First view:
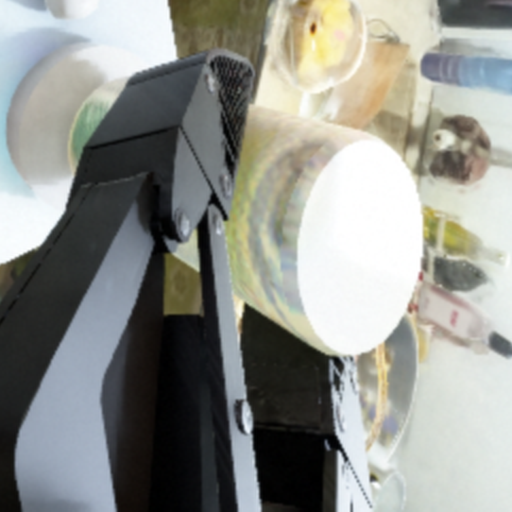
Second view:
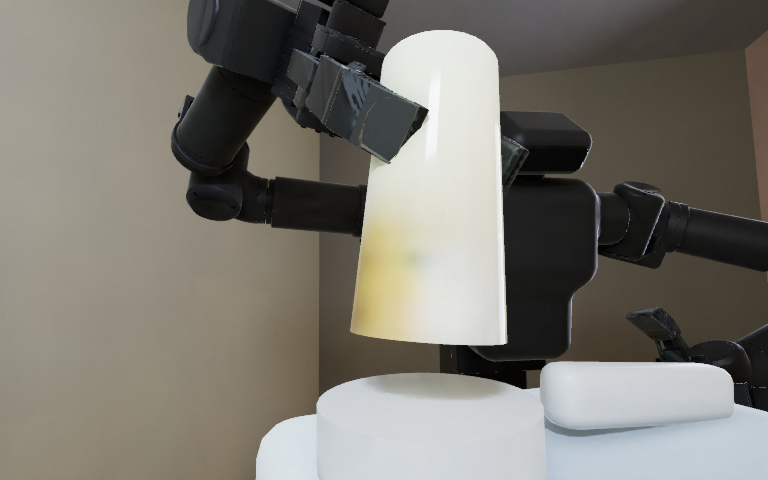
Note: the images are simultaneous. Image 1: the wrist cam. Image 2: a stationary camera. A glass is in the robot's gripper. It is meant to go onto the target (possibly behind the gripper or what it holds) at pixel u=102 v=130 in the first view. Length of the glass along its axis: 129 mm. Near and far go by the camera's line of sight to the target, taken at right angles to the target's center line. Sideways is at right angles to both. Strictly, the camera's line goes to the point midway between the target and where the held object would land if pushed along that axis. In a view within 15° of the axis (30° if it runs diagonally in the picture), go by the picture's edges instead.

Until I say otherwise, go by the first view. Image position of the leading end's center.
(129, 141)

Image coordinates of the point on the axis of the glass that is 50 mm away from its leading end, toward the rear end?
(185, 165)

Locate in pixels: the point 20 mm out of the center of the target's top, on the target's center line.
(119, 139)

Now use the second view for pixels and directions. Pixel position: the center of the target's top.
(427, 394)

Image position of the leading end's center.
(427, 335)

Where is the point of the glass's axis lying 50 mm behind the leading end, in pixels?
(432, 224)

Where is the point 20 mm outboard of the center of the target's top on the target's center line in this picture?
(426, 347)

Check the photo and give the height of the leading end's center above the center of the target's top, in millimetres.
26 mm

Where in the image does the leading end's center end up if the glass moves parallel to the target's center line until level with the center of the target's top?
(428, 395)

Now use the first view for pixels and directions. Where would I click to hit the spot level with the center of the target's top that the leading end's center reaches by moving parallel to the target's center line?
(106, 129)

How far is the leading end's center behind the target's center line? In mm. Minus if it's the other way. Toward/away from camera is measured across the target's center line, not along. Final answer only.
2

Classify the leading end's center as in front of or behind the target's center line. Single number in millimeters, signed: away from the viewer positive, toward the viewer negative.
2

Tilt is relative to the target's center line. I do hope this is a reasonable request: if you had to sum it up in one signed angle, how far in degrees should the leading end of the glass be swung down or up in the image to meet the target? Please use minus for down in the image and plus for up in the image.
+2°

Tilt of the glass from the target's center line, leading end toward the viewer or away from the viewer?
away

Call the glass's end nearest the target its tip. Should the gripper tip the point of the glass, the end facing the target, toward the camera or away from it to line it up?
Toward the camera

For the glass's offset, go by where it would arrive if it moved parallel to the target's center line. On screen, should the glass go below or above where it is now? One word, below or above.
below

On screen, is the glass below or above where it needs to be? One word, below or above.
above

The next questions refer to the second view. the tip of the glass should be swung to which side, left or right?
right
